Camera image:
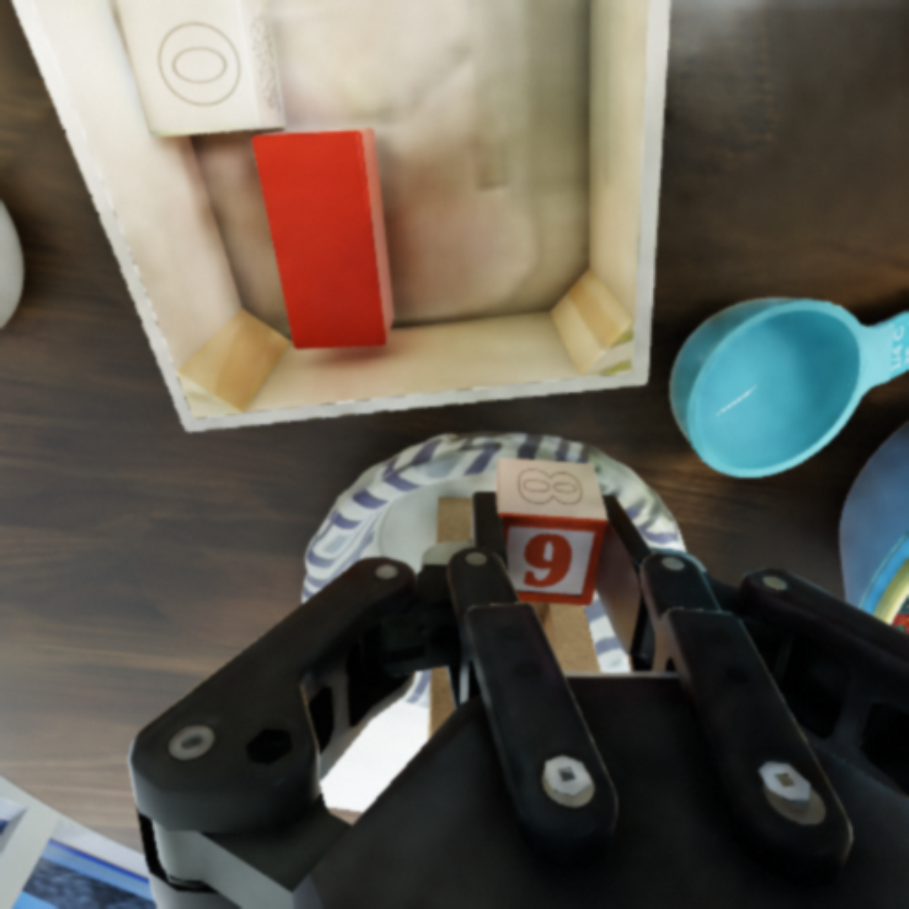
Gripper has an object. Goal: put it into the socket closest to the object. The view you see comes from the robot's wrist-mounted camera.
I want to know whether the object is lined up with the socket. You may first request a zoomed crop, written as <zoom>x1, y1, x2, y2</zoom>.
<zoom>360, 490, 660, 790</zoom>
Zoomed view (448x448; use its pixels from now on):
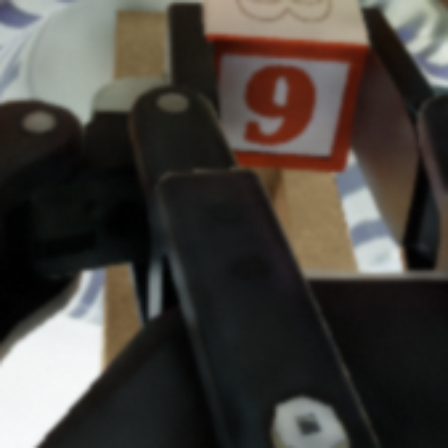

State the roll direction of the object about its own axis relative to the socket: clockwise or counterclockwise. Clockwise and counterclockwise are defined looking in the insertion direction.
clockwise

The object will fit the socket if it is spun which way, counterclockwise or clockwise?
counterclockwise

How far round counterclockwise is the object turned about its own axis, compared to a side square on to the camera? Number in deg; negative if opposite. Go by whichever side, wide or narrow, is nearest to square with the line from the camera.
+10

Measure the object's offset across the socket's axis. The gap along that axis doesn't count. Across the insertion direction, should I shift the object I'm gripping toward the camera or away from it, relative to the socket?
I should shift it toward the camera.

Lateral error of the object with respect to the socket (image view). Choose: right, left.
Right

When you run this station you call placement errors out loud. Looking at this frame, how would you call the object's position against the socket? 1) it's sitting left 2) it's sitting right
2

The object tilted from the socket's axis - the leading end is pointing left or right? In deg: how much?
right, 1°

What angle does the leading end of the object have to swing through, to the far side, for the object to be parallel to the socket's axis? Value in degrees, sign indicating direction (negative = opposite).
0
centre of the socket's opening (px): (222, 215)
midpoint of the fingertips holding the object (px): (267, 53)
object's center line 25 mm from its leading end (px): (279, 13)
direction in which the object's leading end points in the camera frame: [-0.04, 0.86, 0.51]
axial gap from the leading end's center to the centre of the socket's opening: 28 mm
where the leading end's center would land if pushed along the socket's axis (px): (246, 212)
